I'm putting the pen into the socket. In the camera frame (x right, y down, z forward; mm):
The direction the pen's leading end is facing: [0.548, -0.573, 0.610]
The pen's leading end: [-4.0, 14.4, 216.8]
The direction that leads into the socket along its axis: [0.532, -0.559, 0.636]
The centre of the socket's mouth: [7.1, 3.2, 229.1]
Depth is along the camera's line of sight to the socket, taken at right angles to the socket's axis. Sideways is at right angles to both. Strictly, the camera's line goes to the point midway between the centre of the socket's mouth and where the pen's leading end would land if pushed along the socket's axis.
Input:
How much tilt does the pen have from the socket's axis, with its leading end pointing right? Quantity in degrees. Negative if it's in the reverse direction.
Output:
0
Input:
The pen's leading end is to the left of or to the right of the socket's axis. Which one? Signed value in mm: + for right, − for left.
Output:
0
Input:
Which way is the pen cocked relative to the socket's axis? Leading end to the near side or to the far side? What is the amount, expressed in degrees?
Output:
Near side, 2 degrees
